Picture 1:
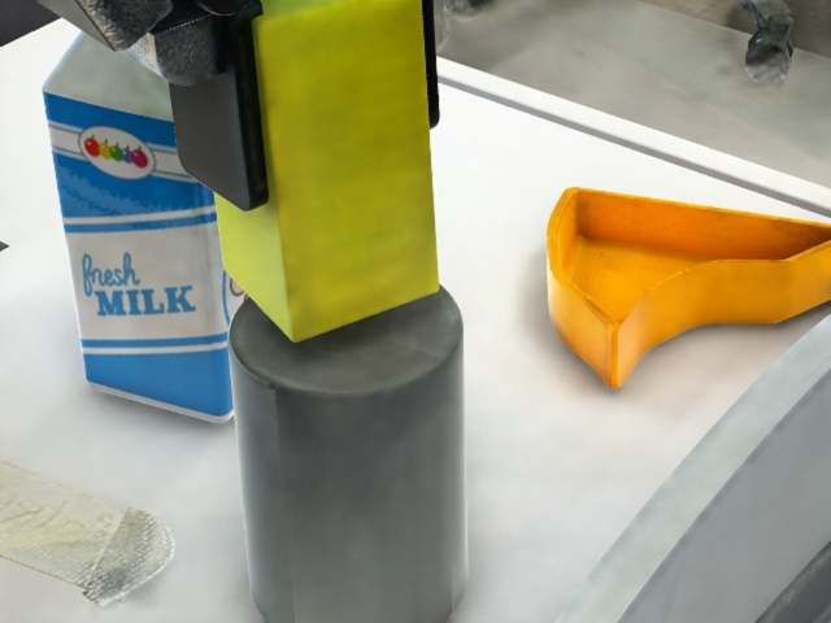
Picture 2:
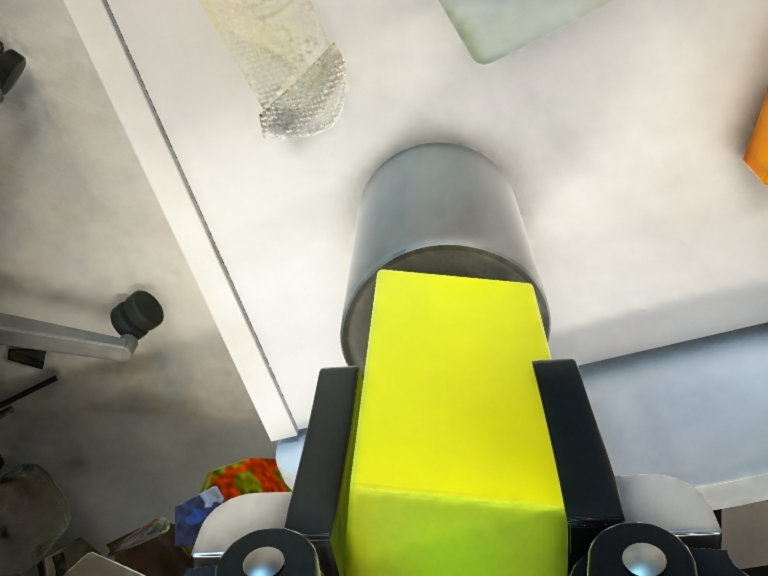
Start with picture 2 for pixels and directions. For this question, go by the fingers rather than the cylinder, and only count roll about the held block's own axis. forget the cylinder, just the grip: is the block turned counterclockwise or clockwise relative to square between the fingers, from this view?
clockwise
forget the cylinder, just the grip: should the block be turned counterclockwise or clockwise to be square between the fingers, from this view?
counterclockwise
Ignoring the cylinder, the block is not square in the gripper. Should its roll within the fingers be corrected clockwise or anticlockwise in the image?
Anticlockwise
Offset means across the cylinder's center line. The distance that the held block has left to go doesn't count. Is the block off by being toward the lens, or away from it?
Toward the lens, 3.6 mm.
